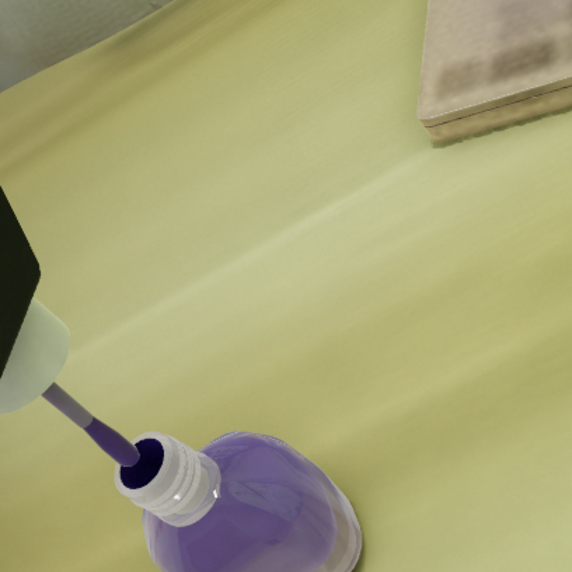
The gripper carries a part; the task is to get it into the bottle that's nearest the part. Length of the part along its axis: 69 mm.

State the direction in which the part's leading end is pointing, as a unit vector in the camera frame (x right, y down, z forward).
[0.34, 0.55, 0.76]
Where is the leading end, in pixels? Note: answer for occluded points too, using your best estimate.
x=132, y=459
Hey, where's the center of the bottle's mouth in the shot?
x=141, y=463
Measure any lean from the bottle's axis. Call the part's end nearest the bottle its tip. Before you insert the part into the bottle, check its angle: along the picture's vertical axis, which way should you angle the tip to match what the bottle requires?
Up
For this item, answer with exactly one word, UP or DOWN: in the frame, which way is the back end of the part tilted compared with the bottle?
UP
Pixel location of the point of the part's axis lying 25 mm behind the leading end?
x=32, y=376
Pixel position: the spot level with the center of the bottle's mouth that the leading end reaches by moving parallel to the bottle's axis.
x=140, y=464
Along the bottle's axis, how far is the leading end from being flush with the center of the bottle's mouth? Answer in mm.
2.1 mm
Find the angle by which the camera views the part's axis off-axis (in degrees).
49°
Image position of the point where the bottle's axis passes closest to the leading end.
x=132, y=458
